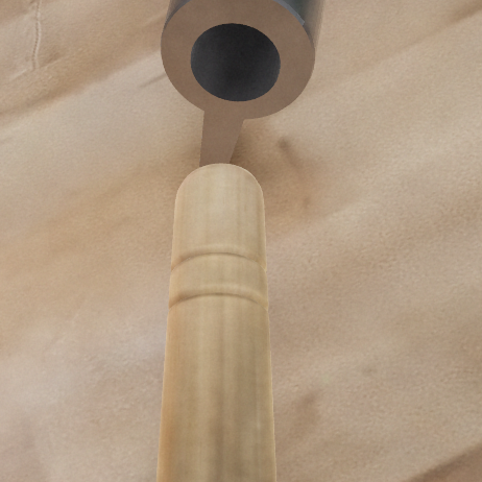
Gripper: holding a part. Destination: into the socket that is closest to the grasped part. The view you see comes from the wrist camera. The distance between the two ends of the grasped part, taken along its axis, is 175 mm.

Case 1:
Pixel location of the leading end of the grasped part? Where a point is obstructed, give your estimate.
(219, 186)
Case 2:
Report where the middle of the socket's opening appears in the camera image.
(234, 67)
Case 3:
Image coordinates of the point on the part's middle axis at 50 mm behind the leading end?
(215, 461)
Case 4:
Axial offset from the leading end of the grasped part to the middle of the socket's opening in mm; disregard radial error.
24.0 mm
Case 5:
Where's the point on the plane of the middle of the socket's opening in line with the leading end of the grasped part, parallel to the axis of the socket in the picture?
(242, 76)
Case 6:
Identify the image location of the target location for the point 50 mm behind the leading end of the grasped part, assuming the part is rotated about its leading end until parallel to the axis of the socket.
(163, 448)
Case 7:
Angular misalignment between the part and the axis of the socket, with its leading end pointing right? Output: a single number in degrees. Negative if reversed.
-9
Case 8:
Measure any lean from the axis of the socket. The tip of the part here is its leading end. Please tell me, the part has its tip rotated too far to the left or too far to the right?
Too far to the left.
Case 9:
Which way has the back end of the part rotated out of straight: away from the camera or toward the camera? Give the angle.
Toward the camera, 14°
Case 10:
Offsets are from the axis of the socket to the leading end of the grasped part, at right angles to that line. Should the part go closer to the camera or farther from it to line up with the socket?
Closer
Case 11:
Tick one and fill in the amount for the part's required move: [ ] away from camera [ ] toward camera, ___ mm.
Toward camera, 1.8 mm
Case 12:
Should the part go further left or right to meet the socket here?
left
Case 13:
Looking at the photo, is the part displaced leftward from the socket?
No
